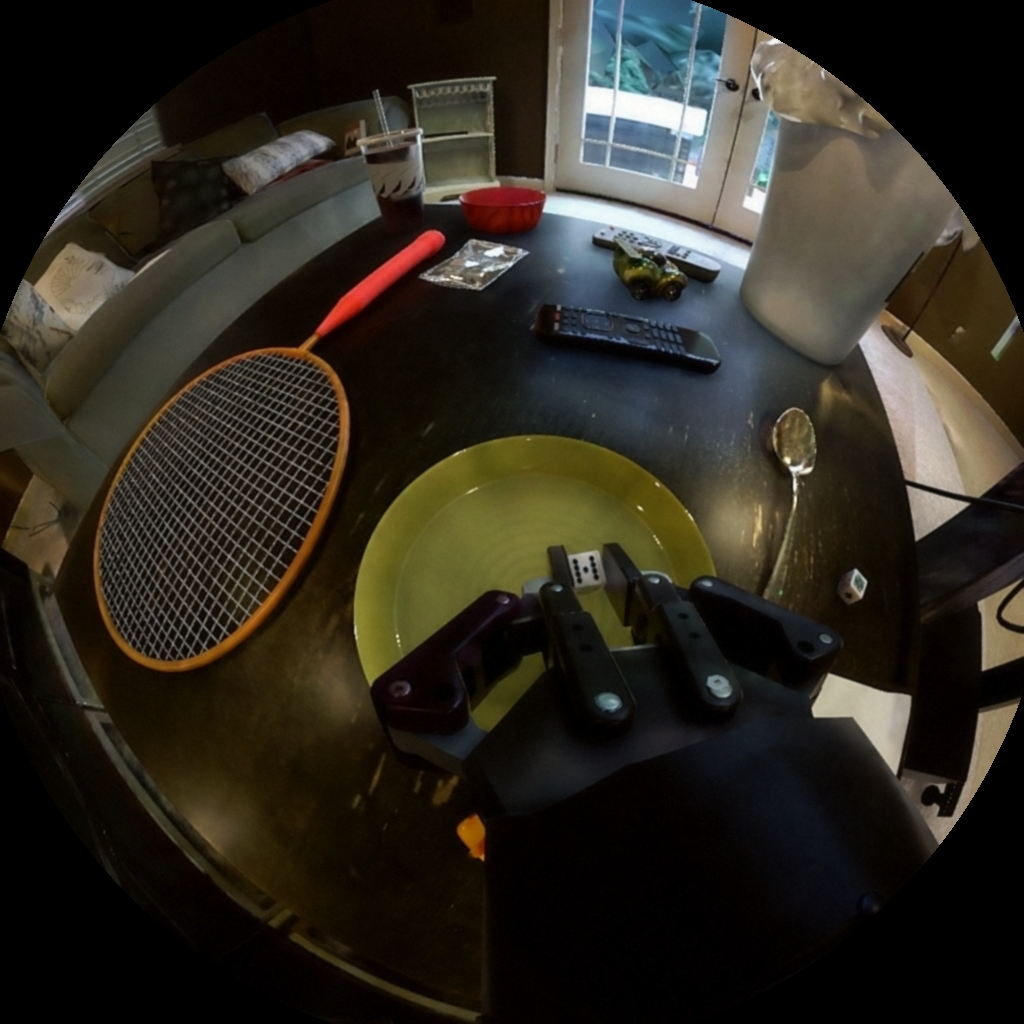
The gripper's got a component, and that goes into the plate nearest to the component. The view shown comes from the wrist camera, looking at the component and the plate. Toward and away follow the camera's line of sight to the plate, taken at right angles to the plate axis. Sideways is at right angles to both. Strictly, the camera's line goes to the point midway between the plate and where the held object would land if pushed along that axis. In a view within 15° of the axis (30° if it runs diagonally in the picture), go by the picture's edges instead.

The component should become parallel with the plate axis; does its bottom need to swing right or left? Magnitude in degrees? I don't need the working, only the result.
Left, 1°
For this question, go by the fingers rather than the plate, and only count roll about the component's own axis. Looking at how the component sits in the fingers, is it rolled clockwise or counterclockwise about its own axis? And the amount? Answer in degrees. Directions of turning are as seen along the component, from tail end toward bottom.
Counterclockwise, 8°
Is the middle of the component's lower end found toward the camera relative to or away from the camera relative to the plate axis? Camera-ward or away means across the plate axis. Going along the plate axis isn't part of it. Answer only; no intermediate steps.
Away
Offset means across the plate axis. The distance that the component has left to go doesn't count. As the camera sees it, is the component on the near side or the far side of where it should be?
the far side
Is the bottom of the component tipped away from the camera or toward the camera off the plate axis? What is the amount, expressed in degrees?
0°
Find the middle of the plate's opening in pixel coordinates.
(543, 595)
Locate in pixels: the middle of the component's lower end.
(580, 580)
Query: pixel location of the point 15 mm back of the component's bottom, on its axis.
(585, 570)
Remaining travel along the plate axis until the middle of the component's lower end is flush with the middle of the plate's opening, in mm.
Can't tell exactly when looking along the axis: roughly 0 to 6 mm. A side view would settle it.
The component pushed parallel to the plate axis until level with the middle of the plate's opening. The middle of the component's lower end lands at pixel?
(579, 582)
